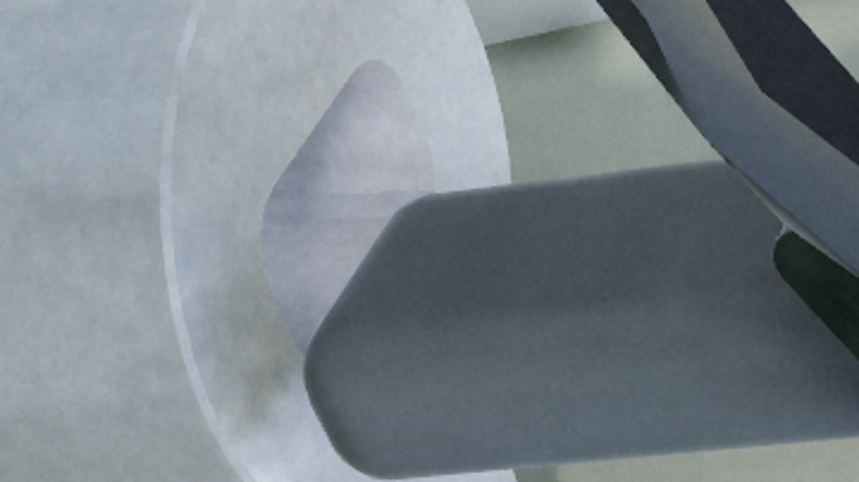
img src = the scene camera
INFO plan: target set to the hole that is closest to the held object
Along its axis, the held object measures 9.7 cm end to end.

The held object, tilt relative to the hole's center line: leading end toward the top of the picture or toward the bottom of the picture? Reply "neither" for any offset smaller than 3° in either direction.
Down
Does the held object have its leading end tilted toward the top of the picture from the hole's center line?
No
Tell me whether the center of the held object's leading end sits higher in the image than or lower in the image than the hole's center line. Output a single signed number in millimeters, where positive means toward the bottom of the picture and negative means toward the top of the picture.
10
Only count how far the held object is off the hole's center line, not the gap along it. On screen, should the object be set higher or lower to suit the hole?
higher
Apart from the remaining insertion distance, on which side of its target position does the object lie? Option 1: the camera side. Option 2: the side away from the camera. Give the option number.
1
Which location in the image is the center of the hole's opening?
(350, 210)
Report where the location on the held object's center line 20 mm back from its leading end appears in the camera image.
(585, 316)
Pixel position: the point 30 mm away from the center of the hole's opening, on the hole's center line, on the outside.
(685, 196)
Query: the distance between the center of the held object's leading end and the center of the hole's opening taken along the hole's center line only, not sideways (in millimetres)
9
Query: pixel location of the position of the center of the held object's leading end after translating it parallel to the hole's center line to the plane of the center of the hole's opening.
(258, 344)
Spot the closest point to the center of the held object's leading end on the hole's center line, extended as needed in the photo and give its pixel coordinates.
(449, 206)
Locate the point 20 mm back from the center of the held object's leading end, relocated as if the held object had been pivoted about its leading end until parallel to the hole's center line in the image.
(590, 334)
